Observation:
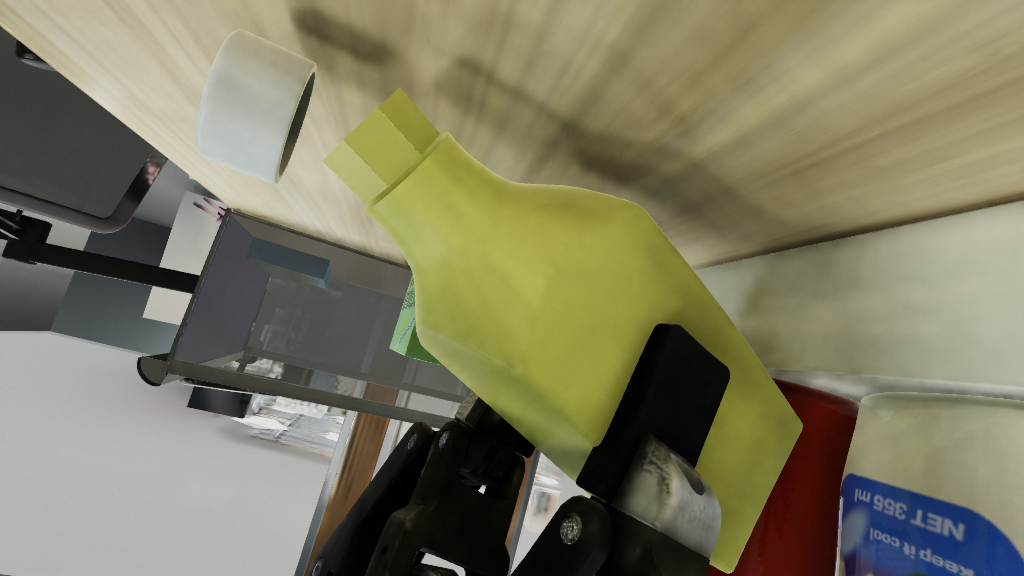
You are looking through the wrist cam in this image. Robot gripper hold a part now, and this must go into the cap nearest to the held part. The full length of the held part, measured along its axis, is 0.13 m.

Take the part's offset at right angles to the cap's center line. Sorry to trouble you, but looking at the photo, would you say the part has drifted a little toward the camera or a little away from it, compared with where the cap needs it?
toward
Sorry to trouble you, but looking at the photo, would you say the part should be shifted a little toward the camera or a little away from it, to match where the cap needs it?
away
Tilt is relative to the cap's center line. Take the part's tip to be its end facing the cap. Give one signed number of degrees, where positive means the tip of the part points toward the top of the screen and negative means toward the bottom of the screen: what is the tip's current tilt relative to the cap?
25
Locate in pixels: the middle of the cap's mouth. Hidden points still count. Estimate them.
(296, 125)
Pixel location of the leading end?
(360, 123)
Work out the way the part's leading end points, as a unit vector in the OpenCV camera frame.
[-0.64, -0.67, -0.38]
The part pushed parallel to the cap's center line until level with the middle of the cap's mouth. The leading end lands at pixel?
(298, 97)
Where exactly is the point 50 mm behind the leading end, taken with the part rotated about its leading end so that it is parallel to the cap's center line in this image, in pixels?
(572, 214)
